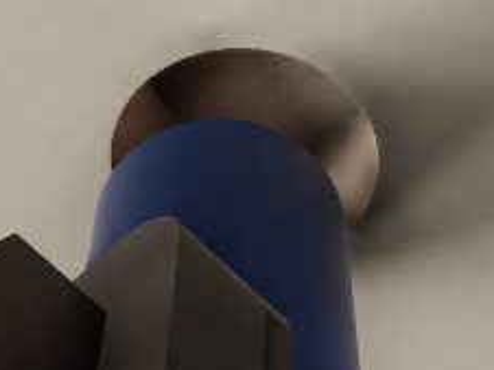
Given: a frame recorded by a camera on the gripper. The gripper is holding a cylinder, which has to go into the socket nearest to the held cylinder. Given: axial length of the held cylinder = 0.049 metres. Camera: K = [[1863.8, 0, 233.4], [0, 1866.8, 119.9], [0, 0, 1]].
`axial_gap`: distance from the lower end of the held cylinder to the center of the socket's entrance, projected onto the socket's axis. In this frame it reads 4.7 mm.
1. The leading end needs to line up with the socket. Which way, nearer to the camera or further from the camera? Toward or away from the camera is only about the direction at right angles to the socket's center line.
Nearer
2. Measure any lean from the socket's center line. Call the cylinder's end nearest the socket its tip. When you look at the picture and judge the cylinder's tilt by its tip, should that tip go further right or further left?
The tip should go further right.
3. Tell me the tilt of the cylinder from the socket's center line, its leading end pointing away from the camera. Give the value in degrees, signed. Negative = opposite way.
9
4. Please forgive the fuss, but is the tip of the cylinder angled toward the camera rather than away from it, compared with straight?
No
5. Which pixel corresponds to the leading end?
[219, 232]
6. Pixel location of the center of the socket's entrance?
[243, 164]
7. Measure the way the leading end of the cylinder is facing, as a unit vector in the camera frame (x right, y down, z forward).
[0.00, -0.43, 0.90]
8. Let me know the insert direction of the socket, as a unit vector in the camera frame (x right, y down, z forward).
[0.13, -0.55, 0.83]
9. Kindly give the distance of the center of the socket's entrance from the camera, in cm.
11.7 cm
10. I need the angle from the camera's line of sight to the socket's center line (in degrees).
36°
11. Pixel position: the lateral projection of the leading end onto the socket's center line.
[233, 208]
